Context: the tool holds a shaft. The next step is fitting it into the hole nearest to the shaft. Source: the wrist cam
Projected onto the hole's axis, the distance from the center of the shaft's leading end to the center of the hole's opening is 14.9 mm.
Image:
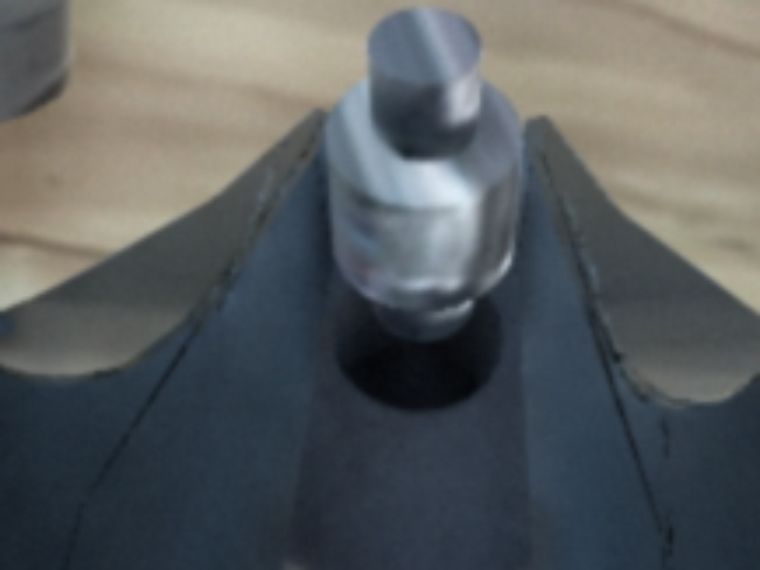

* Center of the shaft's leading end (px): (423, 298)
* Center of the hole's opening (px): (417, 332)
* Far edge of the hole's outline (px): (425, 261)
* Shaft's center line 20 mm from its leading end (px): (423, 192)
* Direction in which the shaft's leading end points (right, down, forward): [-0.03, 0.76, 0.65]
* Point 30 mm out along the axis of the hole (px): (431, 194)
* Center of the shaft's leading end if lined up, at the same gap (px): (424, 268)
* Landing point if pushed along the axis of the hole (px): (416, 362)
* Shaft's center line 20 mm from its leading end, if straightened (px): (433, 199)
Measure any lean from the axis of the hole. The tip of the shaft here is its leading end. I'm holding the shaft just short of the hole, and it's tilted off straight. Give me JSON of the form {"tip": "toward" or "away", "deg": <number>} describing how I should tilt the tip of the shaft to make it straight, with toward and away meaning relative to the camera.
{"tip": "away", "deg": 2}
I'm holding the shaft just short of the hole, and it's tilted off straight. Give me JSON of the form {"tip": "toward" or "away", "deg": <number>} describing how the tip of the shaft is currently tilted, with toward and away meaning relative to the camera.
{"tip": "toward", "deg": 2}
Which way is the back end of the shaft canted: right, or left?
It's canted left.
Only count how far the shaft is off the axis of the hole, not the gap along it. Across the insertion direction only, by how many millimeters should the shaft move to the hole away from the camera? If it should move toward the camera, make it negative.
+4.8 mm
